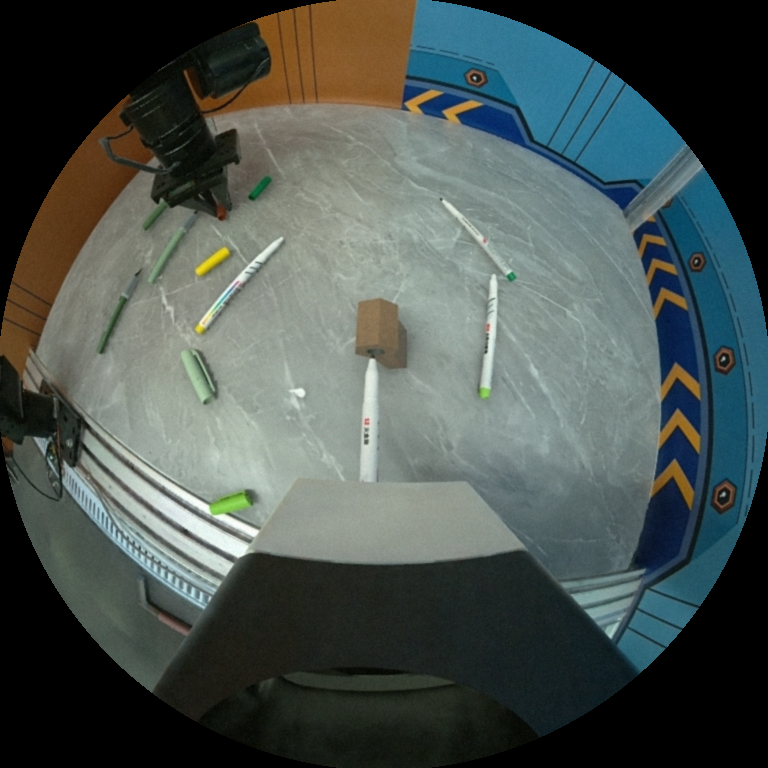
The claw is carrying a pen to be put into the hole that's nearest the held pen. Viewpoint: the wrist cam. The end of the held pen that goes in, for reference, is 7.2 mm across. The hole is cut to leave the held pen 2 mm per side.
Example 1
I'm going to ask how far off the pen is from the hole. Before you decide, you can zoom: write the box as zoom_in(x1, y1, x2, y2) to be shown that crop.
zoom_in(310, 330, 410, 430)
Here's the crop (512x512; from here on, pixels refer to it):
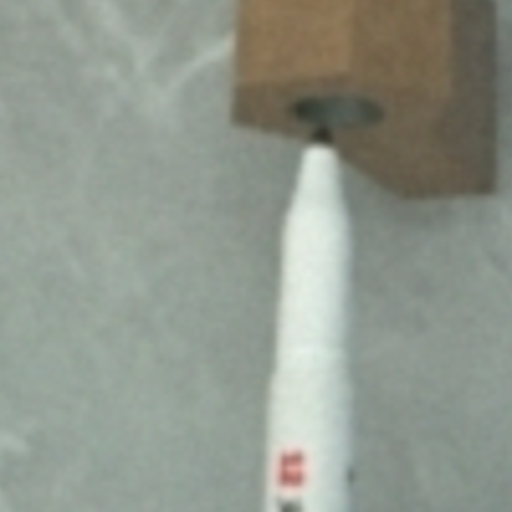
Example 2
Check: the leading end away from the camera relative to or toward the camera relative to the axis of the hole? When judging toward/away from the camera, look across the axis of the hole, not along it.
Toward
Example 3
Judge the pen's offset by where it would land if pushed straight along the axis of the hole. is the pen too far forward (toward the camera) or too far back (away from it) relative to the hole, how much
too far forward, 8.3 mm
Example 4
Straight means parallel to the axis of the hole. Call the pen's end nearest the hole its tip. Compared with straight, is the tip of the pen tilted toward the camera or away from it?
The tip is tilted 11° away from the camera.
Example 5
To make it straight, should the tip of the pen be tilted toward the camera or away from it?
The tip should be tilted 11° toward the camera.
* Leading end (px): (321, 126)
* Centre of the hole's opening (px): (335, 111)
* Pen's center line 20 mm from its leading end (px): (316, 275)
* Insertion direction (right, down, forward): [0.02, -0.98, 0.20]
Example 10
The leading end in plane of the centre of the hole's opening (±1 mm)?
No
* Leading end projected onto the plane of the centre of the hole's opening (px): (323, 90)
